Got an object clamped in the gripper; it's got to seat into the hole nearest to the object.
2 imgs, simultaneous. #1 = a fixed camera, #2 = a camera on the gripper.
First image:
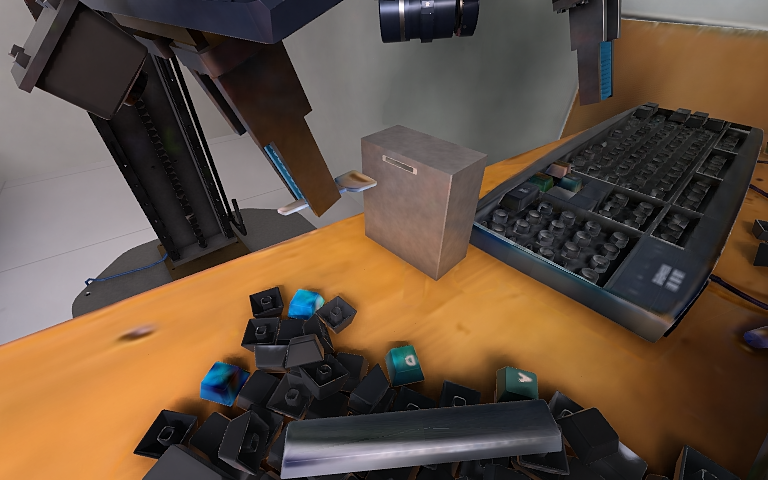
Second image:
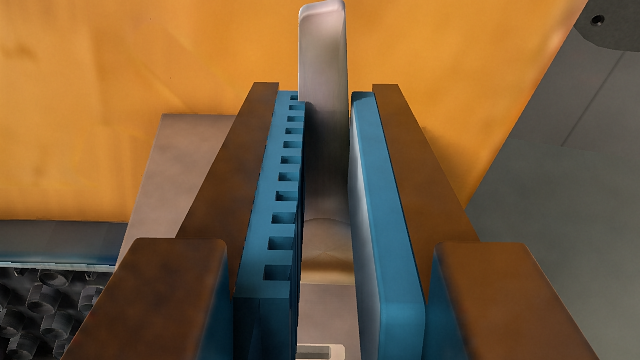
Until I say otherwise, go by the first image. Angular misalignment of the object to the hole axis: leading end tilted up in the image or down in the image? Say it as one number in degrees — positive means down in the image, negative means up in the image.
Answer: +1

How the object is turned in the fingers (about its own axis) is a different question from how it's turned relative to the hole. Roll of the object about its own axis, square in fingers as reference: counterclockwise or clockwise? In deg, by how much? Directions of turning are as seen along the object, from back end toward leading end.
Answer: 0°

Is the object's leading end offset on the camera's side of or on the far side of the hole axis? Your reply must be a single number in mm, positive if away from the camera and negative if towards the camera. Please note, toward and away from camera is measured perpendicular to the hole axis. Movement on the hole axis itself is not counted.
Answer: +11.0

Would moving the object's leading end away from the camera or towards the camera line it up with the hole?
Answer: towards

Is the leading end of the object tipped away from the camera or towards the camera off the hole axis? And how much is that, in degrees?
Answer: 2° away

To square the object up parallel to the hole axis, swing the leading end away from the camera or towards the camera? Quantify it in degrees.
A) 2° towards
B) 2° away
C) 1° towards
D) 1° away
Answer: A

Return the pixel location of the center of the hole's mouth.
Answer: (399, 164)

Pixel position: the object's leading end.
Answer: (366, 176)

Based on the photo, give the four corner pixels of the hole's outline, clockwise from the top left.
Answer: (385, 156), (413, 168), (413, 172), (385, 160)

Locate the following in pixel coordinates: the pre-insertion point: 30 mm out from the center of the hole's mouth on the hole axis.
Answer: (362, 181)

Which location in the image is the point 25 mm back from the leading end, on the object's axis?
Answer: (333, 189)

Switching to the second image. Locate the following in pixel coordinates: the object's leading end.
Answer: (325, 281)

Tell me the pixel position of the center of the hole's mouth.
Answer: (275, 351)

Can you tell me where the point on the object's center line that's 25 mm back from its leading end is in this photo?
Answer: (326, 197)

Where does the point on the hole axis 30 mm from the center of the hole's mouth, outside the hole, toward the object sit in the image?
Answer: (267, 266)

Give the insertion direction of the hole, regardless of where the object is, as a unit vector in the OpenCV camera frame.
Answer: [-0.01, 0.69, 0.72]

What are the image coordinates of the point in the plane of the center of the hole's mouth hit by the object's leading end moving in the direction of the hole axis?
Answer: (323, 331)

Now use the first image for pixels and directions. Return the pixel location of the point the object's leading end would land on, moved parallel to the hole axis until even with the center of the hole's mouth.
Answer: (387, 166)

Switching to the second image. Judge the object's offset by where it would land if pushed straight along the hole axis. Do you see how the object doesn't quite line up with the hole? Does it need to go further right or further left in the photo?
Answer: It needs to go further left.
